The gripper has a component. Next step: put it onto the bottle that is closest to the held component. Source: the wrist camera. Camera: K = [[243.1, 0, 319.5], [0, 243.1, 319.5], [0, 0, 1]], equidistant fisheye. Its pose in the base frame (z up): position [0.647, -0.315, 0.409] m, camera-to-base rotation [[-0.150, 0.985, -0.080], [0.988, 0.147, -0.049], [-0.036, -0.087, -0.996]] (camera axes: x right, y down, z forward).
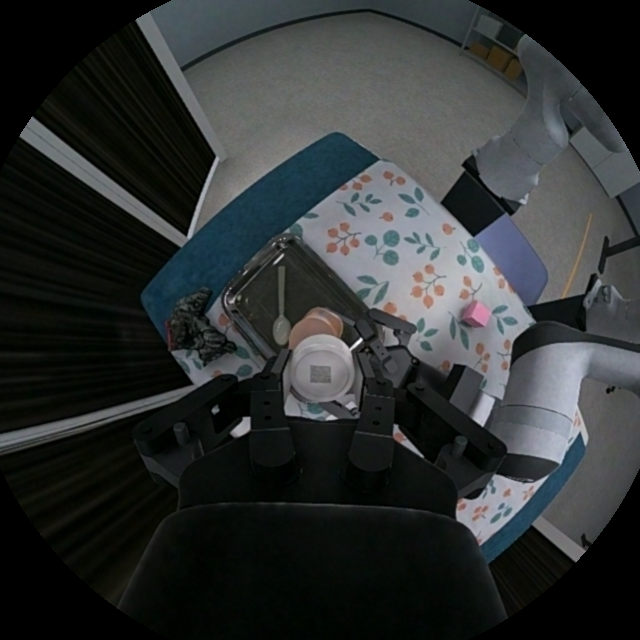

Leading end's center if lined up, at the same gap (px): (309, 341)
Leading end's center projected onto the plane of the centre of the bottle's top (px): (323, 360)
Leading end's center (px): (322, 363)
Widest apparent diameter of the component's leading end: 61 px
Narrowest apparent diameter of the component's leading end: 54 px
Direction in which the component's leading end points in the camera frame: [0.02, -0.26, 0.96]
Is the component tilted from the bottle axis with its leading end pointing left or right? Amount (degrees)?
1° left
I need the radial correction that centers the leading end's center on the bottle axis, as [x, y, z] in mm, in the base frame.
[-13.1, -10.7, 0.0]
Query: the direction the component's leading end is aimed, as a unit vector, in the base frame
[-0.34, -0.07, -0.94]
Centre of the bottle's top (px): (312, 341)
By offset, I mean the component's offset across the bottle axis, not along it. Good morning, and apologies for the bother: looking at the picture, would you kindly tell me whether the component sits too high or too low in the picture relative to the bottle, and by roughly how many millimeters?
Too low, by 15 mm
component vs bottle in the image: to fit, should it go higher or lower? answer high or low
high
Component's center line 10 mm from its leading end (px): (322, 369)
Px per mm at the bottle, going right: 1.3
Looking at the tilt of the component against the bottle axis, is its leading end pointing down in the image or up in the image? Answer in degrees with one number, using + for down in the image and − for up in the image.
-20
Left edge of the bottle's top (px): (288, 341)
